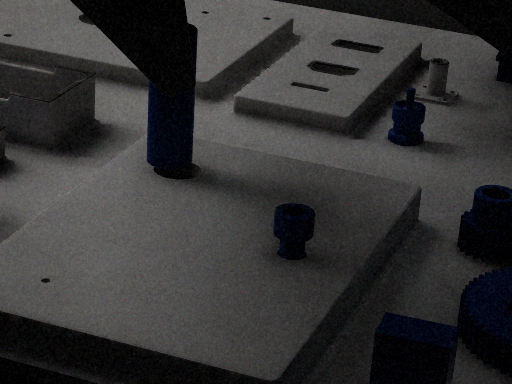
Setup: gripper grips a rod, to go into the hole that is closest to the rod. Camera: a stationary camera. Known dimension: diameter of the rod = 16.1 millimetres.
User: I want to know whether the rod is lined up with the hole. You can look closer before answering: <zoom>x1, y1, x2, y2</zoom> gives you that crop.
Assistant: <zoom>130, 90, 240, 200</zoom>
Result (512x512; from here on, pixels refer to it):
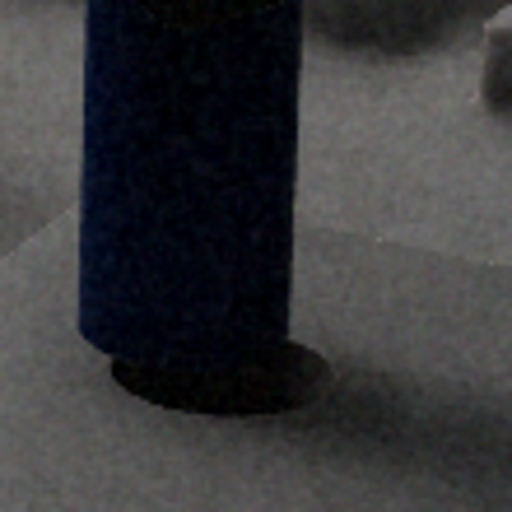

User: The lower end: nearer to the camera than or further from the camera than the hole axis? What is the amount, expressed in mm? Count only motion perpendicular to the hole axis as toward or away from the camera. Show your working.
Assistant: Lower end at (183, 331), hole at (223, 370)
Gap along the axis ≈ 2.7 mm
Pushed straight in, it lands at (181, 365)
Its miss has a component of 3.4 px further from the camera
Scale that way ≈ 5.15 px/mm
Offset = 3.4 / 5.15 = 0.7 mm
=> 0.7 mm further

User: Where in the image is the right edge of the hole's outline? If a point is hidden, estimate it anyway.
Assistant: (335, 376)

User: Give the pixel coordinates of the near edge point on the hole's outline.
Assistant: (221, 414)

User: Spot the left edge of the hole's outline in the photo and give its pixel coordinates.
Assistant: (111, 364)

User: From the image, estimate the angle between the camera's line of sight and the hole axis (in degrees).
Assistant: 67

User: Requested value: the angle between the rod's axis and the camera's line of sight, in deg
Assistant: 67

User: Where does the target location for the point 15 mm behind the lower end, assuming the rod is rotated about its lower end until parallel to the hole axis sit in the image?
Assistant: (192, 146)

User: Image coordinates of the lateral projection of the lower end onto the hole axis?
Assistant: (225, 337)
